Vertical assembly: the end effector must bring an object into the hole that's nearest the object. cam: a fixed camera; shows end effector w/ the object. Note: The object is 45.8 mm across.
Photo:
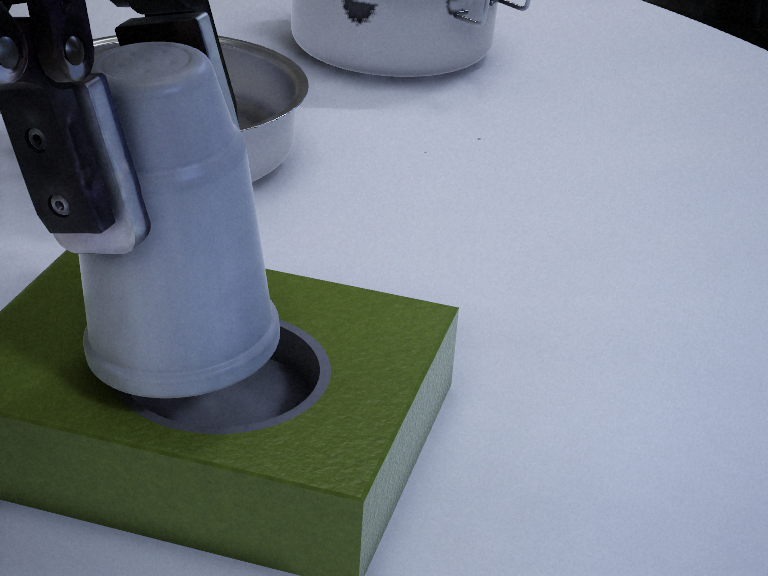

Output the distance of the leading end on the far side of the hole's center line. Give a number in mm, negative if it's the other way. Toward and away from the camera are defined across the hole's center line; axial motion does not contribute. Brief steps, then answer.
Leading end at (183, 343), hole at (221, 367)
Gap along the axis ≈ 7.5 mm
Pushed straight in, it lands at (184, 369)
Its miss has a component of 1.0 px nearer to the camera
Scale that way ≈ 2.34 px/mm
Offset = 1.0 / 2.34 = 0.4 mm
=> -0.4
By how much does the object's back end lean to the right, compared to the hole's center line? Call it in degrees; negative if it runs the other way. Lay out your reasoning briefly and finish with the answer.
Leading end at (183, 343)
50 mm back along its center line: (157, 152)
If it were straight, that would be at (179, 151)
The difference has a component of 22.3 px to the left
At about 4.65 px/mm, that's 22.3 / 4.65 = 4.8 mm
Its back end leans asin(4.8 / 50) = 6° that way, so its leading end points to the right
=> -6
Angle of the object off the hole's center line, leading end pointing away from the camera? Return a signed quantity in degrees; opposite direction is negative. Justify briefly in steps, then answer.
If it were straight, the object would be seen about 57° from end-on
It's seen about 57° from end-on
Its back end leans 57 - 57 = 0°
=> 0
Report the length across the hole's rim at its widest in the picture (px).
198 px
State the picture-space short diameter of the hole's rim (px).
110 px
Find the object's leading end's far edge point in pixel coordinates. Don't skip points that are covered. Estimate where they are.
(184, 293)
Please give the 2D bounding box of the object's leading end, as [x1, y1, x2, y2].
[86, 293, 280, 400]
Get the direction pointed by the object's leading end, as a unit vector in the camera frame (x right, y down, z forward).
[0.04, 0.85, 0.52]
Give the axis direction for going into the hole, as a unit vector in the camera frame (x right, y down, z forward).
[-0.06, 0.86, 0.51]
